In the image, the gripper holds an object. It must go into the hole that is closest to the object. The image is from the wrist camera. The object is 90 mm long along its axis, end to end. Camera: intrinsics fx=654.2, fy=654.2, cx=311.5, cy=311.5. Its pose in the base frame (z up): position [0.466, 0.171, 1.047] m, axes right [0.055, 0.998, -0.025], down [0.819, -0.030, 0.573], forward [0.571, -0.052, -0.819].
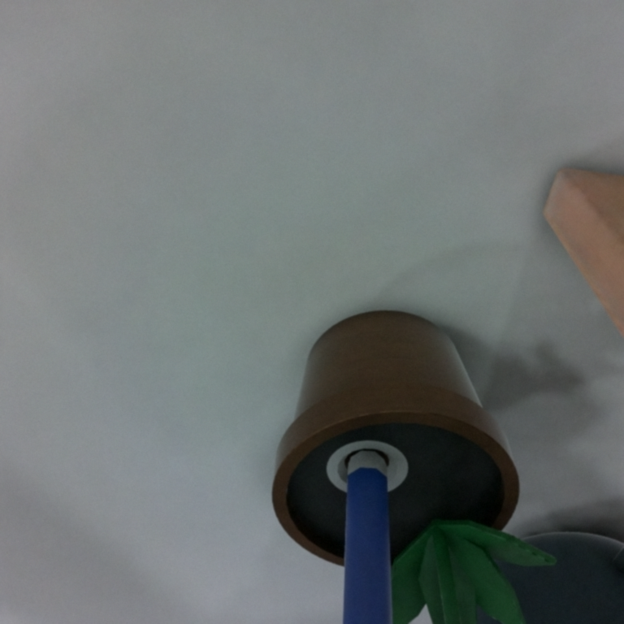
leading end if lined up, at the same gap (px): [367, 473]
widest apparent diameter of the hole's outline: 56 px
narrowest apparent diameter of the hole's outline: 38 px
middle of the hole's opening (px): [367, 469]
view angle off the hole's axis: 49°
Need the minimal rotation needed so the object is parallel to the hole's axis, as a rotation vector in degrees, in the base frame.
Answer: [-2, 3, 0]
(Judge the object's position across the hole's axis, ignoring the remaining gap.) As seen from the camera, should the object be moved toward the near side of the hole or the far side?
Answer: far
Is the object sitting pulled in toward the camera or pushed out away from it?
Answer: Pulled in toward the camera, 4 mm.
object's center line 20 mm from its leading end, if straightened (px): [370, 525]
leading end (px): [367, 462]
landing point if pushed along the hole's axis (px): [366, 458]
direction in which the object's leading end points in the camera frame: [0.07, -0.53, 0.85]
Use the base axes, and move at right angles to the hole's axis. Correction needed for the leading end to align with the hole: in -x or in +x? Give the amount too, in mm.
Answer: 4 mm +x
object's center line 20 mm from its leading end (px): [367, 522]
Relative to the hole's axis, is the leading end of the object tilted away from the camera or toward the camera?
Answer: away
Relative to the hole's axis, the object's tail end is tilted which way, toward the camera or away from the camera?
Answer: toward
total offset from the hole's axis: 4 mm
